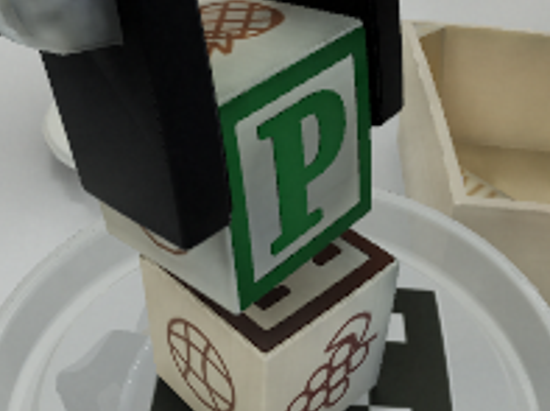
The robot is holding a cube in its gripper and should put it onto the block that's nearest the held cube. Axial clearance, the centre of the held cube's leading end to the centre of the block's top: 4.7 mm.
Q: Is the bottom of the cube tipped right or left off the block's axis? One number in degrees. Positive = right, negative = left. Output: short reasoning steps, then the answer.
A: Bottom at (238, 221)
20 mm back along its center line: (219, 100)
If it were straight, that would be at (229, 101)
The difference has a component of 10.3 px left
At about 7.4 px/mm, that's 10.3 / 7.4 = 1.4 mm
Its top leans asin(1.4 / 20) = 4° that way, so its bottom points right
=> 4
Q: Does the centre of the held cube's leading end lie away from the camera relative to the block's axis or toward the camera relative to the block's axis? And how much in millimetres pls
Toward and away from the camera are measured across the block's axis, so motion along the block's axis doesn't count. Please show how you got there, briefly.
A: Bottom at (238, 221), block at (269, 253)
Gap along the axis ≈ 4.7 mm
Pushed straight on, it lands at (239, 245)
Its miss has a component of 7.8 px away from the camera
Scale that way ≈ 4.24 px/mm
Offset = 7.8 / 4.24 = 1.8 mm
=> 1.8 mm away
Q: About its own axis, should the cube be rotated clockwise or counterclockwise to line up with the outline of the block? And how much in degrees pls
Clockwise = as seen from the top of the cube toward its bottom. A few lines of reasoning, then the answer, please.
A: Across its bottom, its midline runs from (165, 271) to (300, 177)
Matched to the block, that would run from (162, 268) to (304, 179)
So it's rolled about 3° counterclockwise
=> 3° clockwise
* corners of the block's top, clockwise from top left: (134, 251), (269, 175), (404, 258), (264, 359)
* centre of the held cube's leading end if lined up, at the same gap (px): (269, 228)
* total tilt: 4°
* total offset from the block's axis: 5.0 mm
